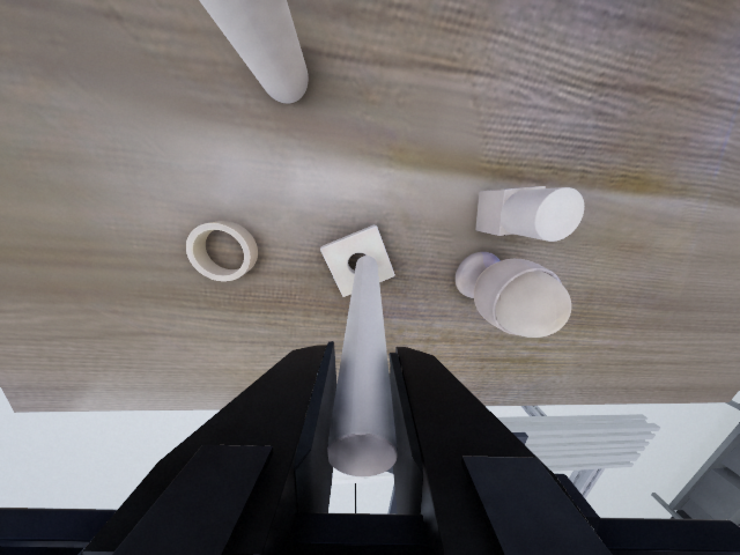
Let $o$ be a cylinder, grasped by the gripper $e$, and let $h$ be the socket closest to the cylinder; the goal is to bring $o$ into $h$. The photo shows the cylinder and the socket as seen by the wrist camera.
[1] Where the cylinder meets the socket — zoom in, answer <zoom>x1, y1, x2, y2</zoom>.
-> <zoom>310, 210, 430, 330</zoom>
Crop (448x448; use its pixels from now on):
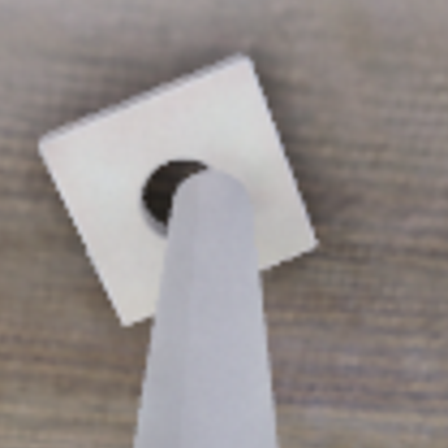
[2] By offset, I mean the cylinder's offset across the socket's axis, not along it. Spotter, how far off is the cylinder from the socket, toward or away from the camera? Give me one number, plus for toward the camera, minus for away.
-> +2.1 mm
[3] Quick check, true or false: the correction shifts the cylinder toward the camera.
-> False
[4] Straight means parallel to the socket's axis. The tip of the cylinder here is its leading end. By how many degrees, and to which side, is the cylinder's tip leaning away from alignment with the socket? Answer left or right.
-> 7 degrees, right
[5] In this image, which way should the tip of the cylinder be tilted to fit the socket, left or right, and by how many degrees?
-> Left, 7 degrees
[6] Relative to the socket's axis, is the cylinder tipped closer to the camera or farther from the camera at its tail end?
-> Farther
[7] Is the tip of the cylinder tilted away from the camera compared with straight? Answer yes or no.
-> no
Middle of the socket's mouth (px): (183, 200)
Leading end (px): (212, 208)
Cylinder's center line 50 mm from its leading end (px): (204, 340)
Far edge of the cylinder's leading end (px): (222, 244)
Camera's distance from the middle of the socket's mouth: 17.2 cm
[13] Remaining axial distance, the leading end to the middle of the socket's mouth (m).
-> Hard to tell from this far: about 0.0120 to 0.0300 m. A closer look would help.
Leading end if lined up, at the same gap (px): (189, 225)
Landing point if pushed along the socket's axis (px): (204, 184)
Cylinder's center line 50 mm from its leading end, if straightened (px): (248, 316)
